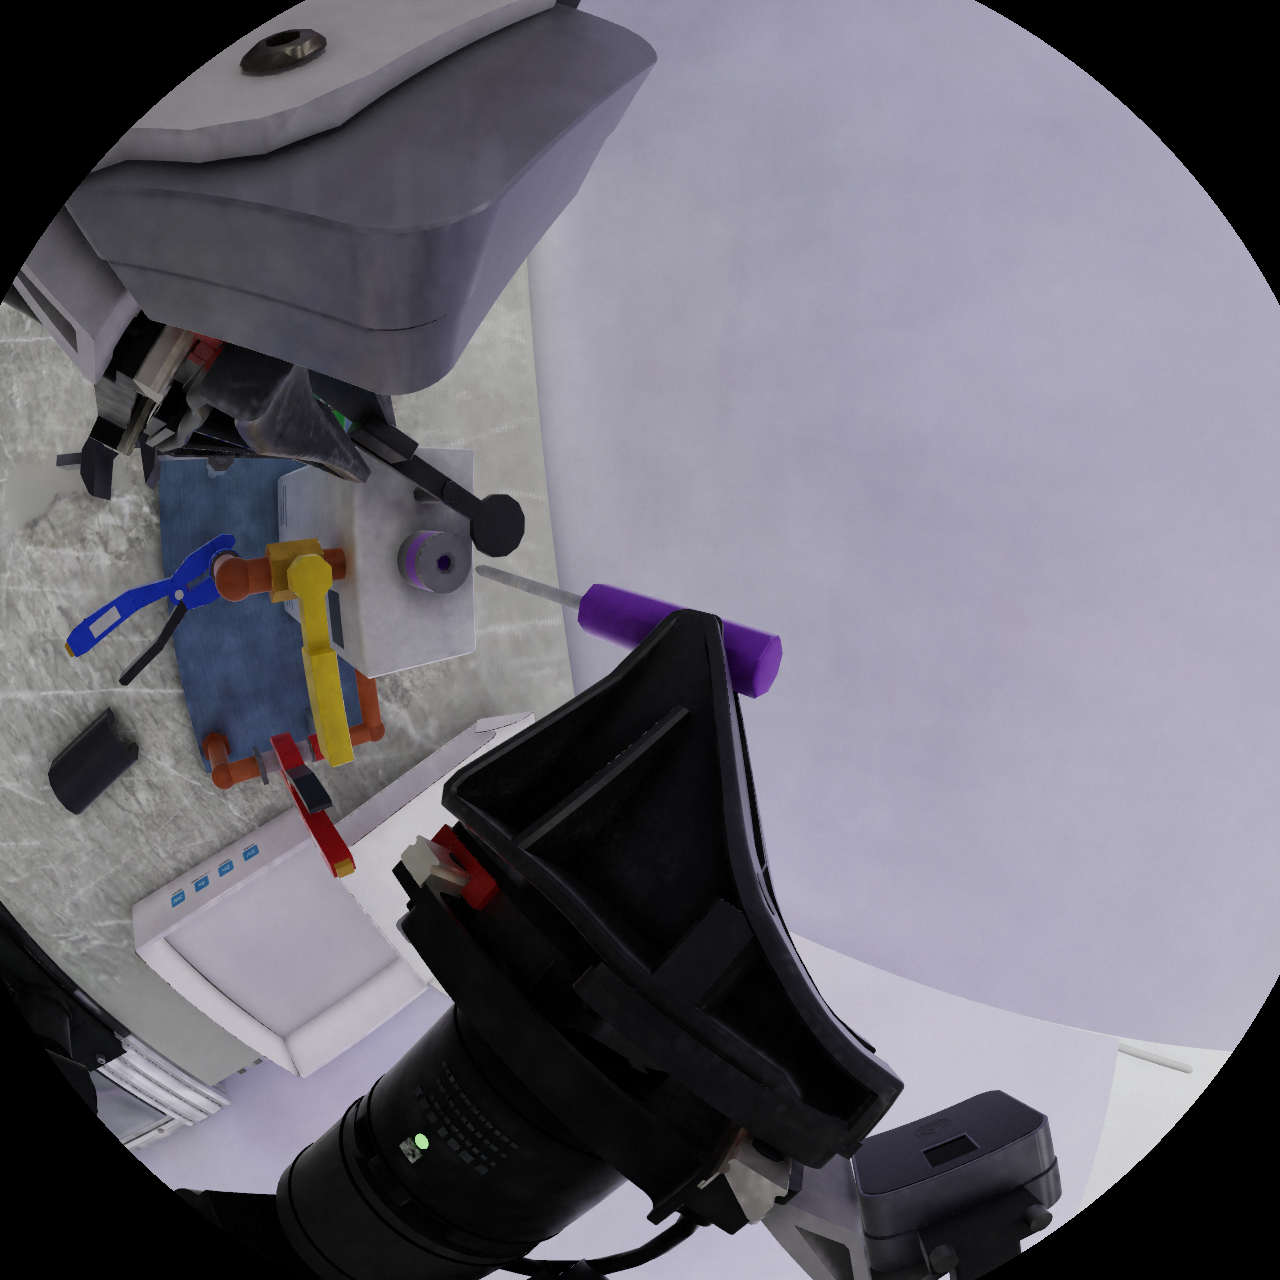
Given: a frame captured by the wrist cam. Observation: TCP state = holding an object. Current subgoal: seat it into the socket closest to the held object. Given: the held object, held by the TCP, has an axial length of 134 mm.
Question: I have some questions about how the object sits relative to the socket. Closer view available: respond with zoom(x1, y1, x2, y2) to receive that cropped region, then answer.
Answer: zoom(410, 500, 530, 620)
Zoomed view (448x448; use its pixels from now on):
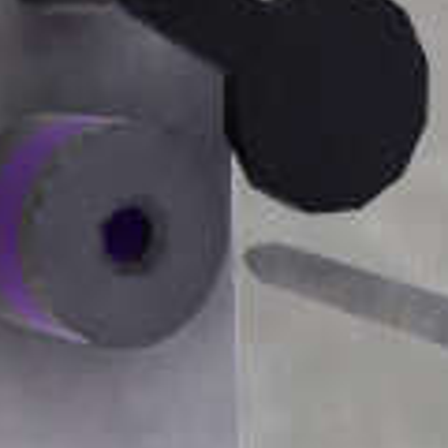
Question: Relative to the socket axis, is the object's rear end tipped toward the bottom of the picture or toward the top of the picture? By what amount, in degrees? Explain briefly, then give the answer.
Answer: Leading end at (252, 257)
30 mm back along its center line: (411, 309)
If it were straight, that would be at (409, 286)
The difference has a component of 22.6 px toward the bottom of the picture
At about 9.67 px/mm, that's 22.6 / 9.67 = 2.3 mm
Its rear end leans asin(2.3 / 30) = 4° that way, so its leading end points toward the top of the picture
=> 4° down
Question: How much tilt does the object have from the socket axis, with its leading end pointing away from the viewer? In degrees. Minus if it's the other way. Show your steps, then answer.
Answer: Leading end at (252, 257)
30 mm back along its center line: (411, 309)
If it were straight, that would be at (409, 286)
The difference has a component of 7.1 px away from the viewer
At about 7.48 px/mm, that's 7.1 / 7.48 = 0.9 mm
Its rear end leans asin(0.9 / 30) = 2° that way, so its leading end points toward the viewer
=> -2
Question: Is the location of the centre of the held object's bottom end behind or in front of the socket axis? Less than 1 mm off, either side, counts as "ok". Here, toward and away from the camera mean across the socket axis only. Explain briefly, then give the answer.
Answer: Leading end at (252, 257), socket at (133, 236)
Gap along the axis ≈ 18.3 mm
Pushed straight in, it lands at (173, 242)
Its miss has a component of 39.8 px away from the viewer
Scale that way ≈ 6.9 px/mm
Offset = 39.8 / 6.9 = 5.8 mm
=> behind
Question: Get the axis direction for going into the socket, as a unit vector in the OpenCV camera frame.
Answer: [-0.78, -0.21, 0.59]
